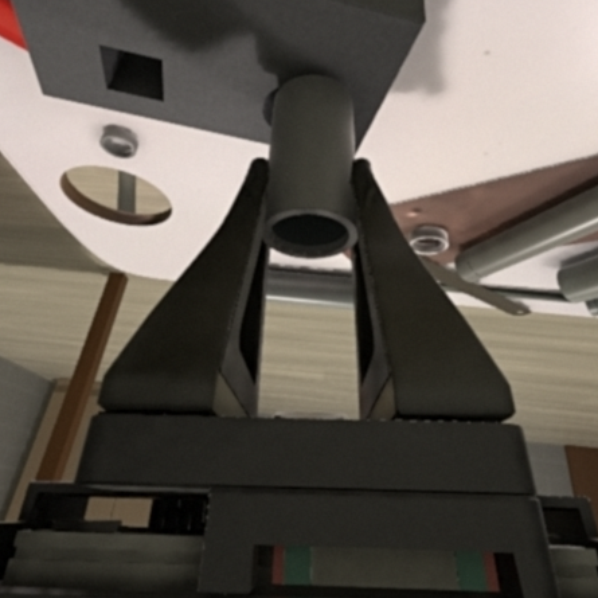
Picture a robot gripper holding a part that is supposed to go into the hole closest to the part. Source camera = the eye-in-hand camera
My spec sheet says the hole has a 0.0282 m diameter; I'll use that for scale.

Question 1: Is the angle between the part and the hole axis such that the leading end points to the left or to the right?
left

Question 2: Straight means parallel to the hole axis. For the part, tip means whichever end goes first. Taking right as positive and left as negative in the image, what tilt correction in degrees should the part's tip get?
3°

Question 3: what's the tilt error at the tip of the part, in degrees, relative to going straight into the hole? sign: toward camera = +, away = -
-3°

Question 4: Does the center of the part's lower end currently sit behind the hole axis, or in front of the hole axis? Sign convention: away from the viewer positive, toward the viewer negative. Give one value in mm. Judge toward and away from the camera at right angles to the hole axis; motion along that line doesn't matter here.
-8.5

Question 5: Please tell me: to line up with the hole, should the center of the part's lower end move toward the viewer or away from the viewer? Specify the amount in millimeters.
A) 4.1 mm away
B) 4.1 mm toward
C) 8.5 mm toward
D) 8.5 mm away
D
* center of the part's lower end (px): (313,105)
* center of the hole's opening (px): (301,113)
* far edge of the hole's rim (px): (298,139)
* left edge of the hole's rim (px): (261,108)
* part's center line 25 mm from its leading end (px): (311,163)
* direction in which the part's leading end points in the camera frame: [0.03, -0.80, 0.60]
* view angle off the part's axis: 43 degrees
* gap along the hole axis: 3.5 mm
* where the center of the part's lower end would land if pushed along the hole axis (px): (314,97)
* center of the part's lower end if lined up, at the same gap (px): (300,121)
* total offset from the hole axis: 9.2 mm
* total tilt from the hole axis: 4 degrees
